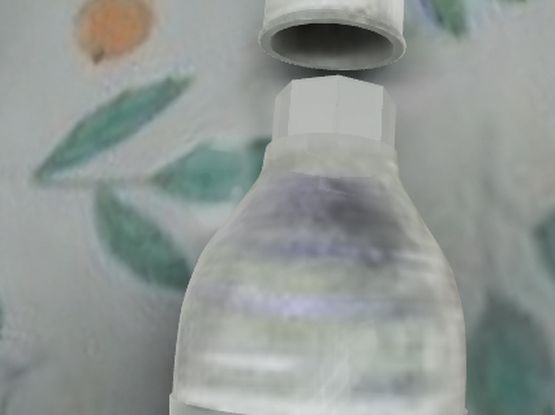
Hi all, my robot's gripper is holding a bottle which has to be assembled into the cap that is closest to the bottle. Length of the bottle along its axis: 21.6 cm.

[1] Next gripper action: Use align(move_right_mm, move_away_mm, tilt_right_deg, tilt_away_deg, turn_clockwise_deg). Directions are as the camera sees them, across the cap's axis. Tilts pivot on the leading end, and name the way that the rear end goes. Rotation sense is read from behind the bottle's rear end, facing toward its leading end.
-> align(-1.6, -0.8, 0, 6, 0)
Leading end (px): [335, 99]
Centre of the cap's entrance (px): [331, 47]
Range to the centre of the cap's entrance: 13.7 cm
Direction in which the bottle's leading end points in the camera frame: [0.05, -1.00, 0.01]
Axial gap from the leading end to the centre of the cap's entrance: 11.8 mm
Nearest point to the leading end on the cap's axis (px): [328, 97]
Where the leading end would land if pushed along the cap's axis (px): [339, 48]
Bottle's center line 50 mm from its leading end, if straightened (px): [321, 333]
